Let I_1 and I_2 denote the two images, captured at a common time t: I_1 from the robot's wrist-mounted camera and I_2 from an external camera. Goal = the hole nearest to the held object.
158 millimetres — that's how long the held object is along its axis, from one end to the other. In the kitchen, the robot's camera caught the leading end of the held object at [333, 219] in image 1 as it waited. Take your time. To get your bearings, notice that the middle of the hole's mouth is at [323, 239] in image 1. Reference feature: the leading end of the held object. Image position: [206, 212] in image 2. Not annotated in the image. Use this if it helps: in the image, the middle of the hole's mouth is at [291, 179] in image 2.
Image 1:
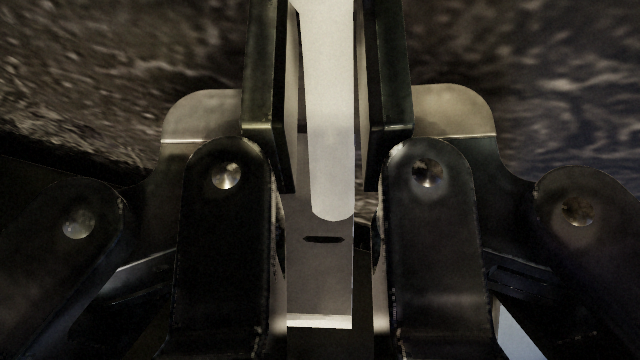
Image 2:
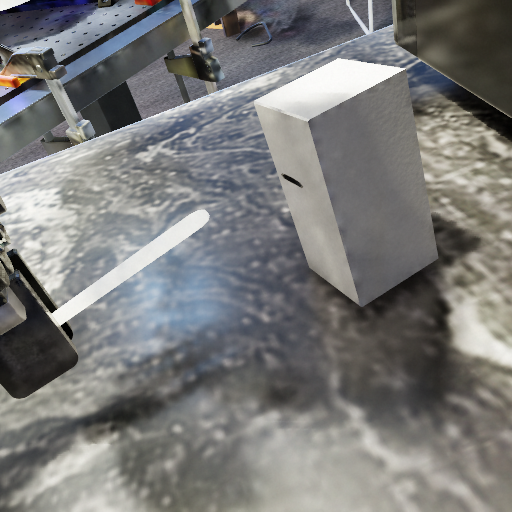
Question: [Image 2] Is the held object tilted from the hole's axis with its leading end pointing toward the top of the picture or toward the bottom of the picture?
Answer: Up
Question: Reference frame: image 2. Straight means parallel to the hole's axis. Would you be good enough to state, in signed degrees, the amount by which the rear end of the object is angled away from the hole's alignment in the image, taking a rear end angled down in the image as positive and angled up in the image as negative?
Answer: +7°
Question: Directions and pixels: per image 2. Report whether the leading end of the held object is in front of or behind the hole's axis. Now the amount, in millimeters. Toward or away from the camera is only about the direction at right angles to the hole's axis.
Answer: Behind, 3 mm
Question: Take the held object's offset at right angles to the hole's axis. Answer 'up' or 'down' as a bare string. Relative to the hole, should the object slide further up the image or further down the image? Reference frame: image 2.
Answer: down
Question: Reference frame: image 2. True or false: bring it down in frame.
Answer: True
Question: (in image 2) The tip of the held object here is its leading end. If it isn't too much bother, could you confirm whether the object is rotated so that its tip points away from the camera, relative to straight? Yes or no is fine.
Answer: No
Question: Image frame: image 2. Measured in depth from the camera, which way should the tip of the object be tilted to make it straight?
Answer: Away from the camera
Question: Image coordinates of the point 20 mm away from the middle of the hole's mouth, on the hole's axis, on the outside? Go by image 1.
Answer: [320, 223]
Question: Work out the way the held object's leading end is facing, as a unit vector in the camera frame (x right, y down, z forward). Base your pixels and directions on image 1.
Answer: [0.06, 0.52, 0.85]
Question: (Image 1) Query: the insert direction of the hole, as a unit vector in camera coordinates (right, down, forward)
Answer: [0.06, 0.40, 0.92]
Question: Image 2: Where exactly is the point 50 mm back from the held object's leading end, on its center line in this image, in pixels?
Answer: [84, 300]
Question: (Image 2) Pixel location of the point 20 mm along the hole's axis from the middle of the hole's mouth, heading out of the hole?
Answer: [243, 206]
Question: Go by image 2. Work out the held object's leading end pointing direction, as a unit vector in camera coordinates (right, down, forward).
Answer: [0.79, -0.59, 0.16]
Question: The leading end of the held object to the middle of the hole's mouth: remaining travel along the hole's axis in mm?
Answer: 31 mm
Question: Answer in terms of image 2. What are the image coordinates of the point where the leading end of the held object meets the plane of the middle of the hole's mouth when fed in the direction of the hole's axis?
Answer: [282, 170]
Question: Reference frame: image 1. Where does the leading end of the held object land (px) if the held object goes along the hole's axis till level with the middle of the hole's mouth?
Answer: [336, 246]
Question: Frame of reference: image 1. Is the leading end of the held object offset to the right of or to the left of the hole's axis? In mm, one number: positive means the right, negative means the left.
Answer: 4
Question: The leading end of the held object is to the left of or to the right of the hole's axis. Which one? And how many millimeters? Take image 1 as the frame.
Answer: Right, 4 mm
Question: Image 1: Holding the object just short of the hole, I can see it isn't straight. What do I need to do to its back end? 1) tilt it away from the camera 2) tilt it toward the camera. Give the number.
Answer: 2
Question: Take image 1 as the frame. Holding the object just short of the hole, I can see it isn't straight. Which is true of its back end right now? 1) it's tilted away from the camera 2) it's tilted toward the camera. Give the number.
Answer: 1
